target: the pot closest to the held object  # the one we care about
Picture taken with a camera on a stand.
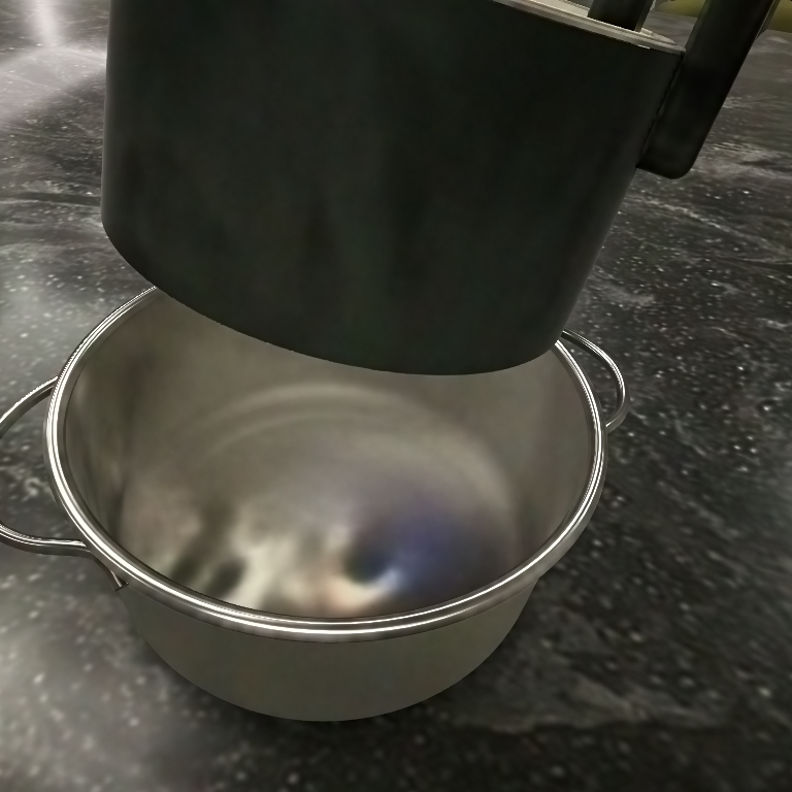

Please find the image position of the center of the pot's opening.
[338, 385]
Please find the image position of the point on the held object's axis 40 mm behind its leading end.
[405, 16]
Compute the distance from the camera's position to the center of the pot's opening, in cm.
15.8 cm
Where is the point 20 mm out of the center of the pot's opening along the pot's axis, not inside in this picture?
[341, 312]
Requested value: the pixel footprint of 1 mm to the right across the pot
4.4
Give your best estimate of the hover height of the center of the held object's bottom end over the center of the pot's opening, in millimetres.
36 mm
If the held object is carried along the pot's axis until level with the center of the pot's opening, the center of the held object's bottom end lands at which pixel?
[341, 386]
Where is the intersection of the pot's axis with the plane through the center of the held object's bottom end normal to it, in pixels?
[344, 243]
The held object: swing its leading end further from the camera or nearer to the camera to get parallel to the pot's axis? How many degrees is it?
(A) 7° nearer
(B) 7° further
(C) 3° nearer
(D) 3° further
B
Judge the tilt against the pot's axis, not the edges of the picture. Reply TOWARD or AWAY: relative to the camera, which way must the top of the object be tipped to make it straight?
TOWARD
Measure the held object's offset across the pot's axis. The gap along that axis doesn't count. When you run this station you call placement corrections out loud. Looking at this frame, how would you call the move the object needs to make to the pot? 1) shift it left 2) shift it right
1
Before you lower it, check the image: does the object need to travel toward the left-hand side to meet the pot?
Yes
